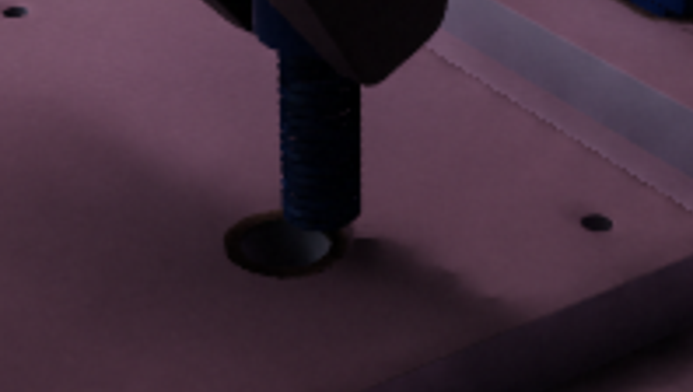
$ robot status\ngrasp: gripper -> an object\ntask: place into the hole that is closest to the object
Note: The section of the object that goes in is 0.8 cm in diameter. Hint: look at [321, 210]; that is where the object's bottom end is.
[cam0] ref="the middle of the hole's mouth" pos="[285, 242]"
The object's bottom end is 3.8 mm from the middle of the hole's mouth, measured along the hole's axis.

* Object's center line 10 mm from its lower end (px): [320, 123]
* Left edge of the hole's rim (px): [239, 243]
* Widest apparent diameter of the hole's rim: 92 px
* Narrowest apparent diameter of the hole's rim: 49 px
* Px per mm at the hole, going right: 9.9
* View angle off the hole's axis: 58°
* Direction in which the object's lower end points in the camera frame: [0.00, 0.88, 0.47]
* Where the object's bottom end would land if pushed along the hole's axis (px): [321, 243]
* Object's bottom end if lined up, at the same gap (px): [284, 210]
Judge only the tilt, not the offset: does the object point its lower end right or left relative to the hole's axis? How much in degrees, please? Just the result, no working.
0°
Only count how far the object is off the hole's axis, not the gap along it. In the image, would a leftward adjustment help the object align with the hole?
Yes
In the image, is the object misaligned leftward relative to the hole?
No
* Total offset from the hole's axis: 0.0037 m
